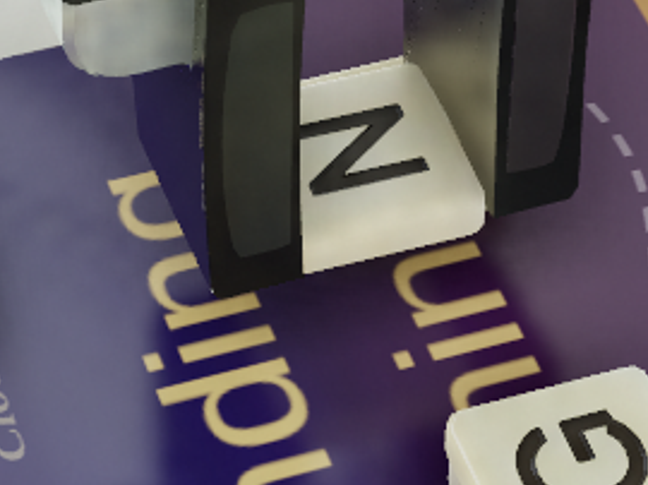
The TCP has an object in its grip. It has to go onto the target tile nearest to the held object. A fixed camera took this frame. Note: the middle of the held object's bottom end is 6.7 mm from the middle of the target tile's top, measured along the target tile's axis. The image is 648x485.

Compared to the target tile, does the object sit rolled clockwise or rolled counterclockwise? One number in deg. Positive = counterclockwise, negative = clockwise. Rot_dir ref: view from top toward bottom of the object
-1
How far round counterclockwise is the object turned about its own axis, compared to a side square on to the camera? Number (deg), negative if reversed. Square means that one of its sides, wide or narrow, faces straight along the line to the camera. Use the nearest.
20
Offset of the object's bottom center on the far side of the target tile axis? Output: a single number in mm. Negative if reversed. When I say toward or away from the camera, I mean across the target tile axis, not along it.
-13.6
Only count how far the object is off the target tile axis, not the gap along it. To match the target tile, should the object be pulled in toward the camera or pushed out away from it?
Pushed out
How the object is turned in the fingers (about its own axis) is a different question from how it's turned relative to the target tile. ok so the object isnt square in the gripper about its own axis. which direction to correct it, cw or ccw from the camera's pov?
ccw
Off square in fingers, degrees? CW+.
+3°
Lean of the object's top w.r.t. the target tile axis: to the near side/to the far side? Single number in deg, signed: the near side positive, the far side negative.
1
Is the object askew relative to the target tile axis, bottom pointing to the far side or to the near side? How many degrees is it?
far side, 1°
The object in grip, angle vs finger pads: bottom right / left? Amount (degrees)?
0°
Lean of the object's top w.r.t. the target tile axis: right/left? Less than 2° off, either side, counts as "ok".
ok
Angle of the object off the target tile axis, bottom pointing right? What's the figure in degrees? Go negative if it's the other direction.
0
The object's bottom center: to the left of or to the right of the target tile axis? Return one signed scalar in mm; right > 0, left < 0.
-2.9
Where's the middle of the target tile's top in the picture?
(387, 129)
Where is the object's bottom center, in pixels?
(355, 181)
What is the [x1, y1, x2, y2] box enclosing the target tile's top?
[260, 40, 517, 221]
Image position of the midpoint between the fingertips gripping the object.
(351, 168)
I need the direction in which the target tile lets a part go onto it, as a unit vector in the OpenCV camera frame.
[-0.04, 0.63, 0.77]
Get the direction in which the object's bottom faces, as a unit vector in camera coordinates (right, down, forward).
[-0.04, 0.62, 0.78]
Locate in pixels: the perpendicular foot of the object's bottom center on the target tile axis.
(388, 79)
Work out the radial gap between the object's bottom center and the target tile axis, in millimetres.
13.9 mm
